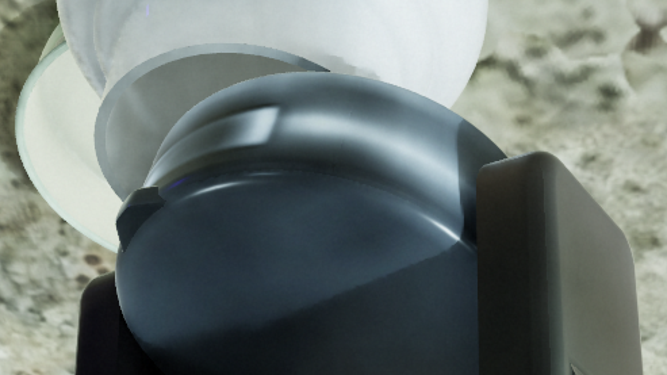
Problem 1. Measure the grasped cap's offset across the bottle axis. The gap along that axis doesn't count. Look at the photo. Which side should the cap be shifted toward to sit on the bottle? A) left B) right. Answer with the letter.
A

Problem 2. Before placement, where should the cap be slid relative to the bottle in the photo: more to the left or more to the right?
It should be slid more to the left.

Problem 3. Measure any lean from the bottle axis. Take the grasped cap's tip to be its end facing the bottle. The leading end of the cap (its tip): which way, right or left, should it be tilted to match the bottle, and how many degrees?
Left, 7°

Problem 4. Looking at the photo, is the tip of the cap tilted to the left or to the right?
To the right.

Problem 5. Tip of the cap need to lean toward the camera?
Yes
